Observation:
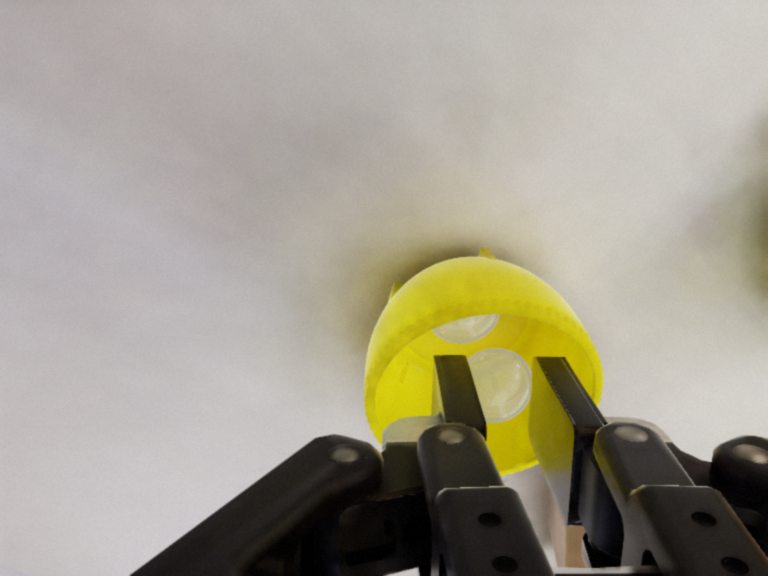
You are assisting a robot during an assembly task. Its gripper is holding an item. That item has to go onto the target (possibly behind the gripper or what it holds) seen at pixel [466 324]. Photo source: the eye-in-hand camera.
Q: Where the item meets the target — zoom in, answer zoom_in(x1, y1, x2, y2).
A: zoom_in(390, 260, 550, 420)
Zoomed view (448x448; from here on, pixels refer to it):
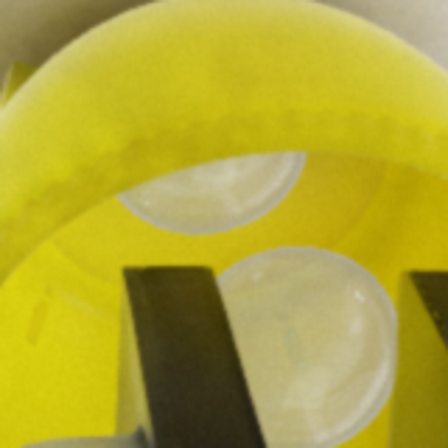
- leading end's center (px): [285, 336]
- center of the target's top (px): [213, 179]
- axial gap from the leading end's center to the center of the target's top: 23 mm
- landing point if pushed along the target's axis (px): [242, 173]
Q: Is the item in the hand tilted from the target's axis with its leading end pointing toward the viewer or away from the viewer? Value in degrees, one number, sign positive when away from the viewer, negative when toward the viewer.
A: 9.1
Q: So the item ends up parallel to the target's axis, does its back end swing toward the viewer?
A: no
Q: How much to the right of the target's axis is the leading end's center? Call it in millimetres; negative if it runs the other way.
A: 3
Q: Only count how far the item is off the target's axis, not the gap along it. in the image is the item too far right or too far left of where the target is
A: too far right
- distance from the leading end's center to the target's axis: 3 mm
